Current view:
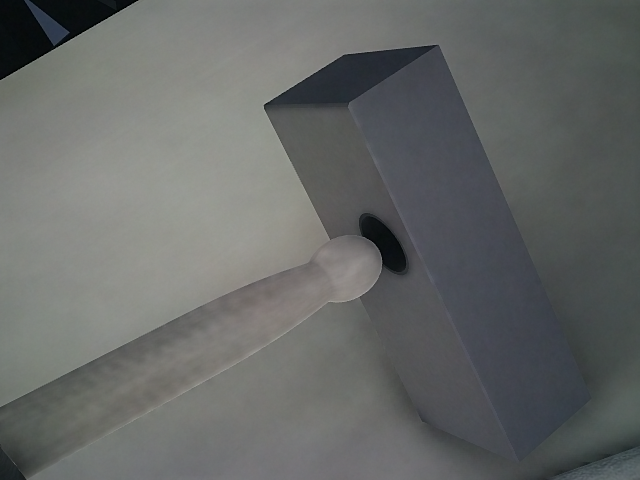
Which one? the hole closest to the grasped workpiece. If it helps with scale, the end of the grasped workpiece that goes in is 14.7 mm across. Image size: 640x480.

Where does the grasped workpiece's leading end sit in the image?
[375, 252]
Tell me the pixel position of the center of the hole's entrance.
[383, 244]
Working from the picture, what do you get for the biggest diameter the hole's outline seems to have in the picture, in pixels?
66 px
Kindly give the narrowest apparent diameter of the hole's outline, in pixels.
27 px
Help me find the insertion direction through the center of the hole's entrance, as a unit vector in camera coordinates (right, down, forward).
[0.76, -0.53, 0.37]
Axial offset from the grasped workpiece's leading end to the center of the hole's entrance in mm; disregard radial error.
2.7 mm
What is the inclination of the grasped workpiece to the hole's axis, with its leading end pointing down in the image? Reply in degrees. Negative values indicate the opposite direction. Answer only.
7
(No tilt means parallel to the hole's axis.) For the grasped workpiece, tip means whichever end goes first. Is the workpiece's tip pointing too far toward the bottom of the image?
Yes
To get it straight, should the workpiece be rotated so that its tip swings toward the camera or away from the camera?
Toward the camera
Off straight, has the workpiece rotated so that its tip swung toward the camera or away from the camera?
Away from the camera
